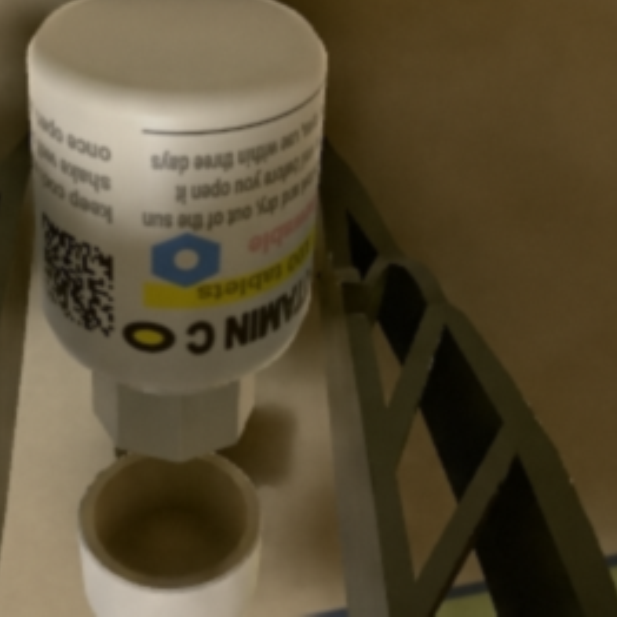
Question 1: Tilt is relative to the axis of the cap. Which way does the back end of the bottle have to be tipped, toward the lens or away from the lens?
Toward the lens
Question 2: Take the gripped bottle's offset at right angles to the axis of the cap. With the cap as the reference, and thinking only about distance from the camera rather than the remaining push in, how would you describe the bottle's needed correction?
Further from the camera
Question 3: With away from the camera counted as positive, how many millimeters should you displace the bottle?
5.0 mm
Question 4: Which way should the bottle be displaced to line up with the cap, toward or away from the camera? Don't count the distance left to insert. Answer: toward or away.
away
